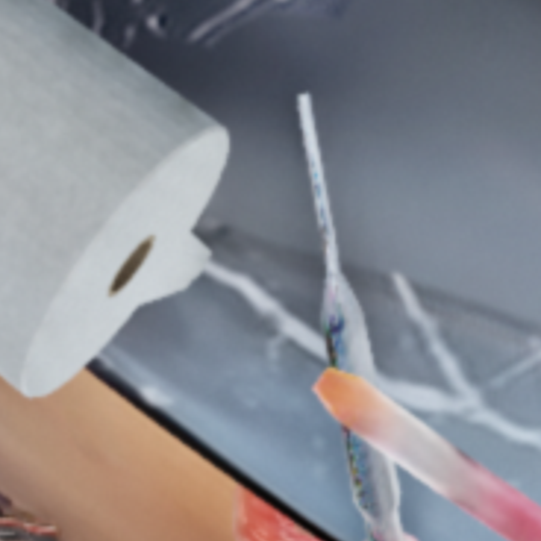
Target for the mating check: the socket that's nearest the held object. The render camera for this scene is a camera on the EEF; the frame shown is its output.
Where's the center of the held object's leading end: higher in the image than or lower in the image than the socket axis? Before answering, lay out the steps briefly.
Leading end at [320, 377], socket at [131, 266]
Gap along the axis ≈ 34.0 mm
Pushed straight in, it lands at [142, 247]
Its miss has a component of 22.1 px up in the image
Scale that way ≈ 6.39 px/mm
Offset = 22.1 / 6.39 = 3.5 mm
Answer: Higher
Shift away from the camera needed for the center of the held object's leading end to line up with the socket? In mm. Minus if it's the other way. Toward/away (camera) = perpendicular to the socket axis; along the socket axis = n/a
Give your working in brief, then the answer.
Leading end at [320, 377], socket at [131, 266]
Gap along the axis ≈ 34.0 mm
Pushed straight in, it lands at [142, 247]
Its miss has a component of 2.3 px towards the camera
Scale that way ≈ 1.35 px/mm
Offset = 2.3 / 1.35 = 1.7 mm
Answer: 1.7
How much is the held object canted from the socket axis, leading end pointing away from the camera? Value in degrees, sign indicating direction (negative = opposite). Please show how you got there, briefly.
If it were straight, the held object would be seen about 92° from end-on
It's seen about 92° from end-on
Its back end leans 92 - 92 = 0°
Answer: 0
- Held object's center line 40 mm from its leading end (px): [526, 525]
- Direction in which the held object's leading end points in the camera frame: [-0.80, -0.60, 0.01]
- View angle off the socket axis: 78 deg
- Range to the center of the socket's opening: 14.3 cm
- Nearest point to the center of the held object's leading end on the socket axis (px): [307, 395]
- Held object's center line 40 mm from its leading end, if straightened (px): [530, 520]
